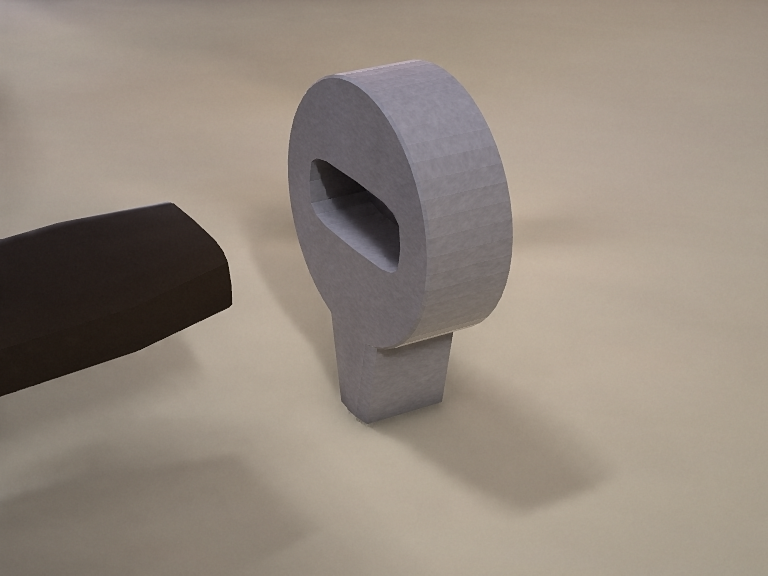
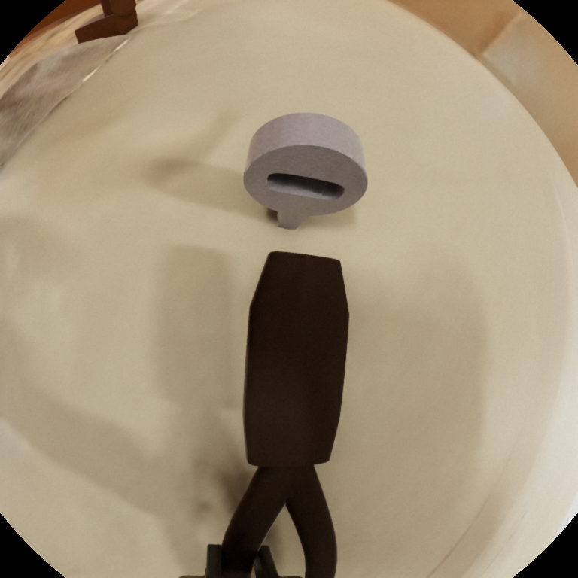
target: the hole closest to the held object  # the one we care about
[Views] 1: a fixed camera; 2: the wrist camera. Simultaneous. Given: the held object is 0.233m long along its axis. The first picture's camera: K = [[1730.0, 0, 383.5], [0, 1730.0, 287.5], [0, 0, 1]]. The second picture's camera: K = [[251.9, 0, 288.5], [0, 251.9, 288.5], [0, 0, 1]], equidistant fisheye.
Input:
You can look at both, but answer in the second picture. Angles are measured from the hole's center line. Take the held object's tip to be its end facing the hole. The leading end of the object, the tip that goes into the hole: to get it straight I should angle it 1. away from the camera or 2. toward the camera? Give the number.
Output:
1
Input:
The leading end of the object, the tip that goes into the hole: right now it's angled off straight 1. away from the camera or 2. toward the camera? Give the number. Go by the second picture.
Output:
2
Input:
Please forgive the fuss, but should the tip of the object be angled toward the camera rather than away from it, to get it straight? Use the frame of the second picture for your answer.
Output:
No
